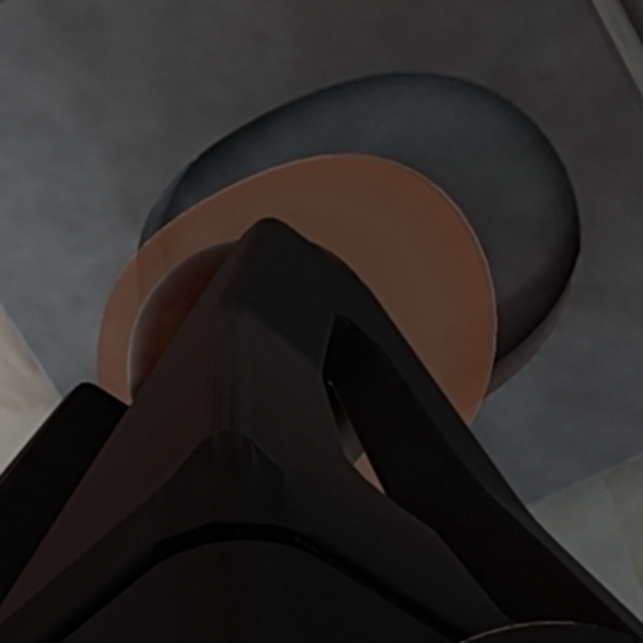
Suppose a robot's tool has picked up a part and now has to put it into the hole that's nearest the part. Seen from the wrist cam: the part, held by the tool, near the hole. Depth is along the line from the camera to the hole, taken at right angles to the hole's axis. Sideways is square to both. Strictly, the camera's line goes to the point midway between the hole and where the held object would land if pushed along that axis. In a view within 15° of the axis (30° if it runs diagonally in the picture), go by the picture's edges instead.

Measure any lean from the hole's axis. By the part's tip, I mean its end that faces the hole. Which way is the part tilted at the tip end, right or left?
Right

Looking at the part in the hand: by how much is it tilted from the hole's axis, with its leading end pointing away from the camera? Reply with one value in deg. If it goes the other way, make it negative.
5

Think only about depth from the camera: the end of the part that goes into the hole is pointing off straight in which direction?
Away from the camera

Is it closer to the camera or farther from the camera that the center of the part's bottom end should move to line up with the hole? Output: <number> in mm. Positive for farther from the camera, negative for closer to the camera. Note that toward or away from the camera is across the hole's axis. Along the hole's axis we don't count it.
-8.4

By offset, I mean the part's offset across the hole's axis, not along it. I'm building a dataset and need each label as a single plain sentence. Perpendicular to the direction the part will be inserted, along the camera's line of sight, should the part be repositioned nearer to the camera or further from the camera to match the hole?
It should be repositioned nearer to the camera.
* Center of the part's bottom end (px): [285, 346]
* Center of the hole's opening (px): [351, 262]
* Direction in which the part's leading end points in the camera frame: [0.49, -0.03, 0.87]
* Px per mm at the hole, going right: 9.1
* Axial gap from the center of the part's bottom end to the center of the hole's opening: 9.8 mm
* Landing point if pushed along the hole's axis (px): [304, 316]
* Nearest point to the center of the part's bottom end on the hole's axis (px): [335, 289]
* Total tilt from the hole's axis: 26°
